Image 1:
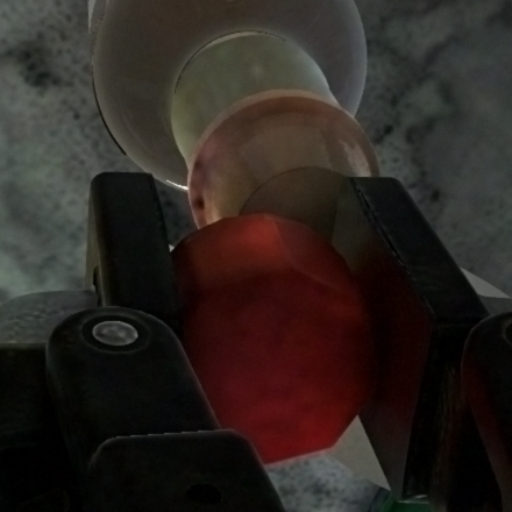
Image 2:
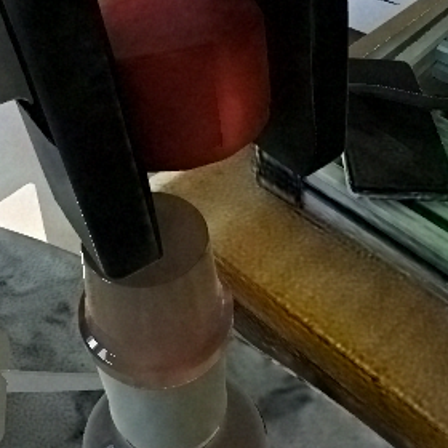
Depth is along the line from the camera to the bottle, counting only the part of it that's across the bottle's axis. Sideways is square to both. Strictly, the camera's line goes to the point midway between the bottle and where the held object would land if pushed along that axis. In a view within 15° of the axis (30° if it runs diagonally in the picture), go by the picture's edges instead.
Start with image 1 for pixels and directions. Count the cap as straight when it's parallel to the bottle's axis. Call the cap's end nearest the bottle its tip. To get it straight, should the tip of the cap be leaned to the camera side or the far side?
Lean it 6° to the far side.
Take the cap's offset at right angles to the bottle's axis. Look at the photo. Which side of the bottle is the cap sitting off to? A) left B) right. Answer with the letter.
A
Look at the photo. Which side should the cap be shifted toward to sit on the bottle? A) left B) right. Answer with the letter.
B
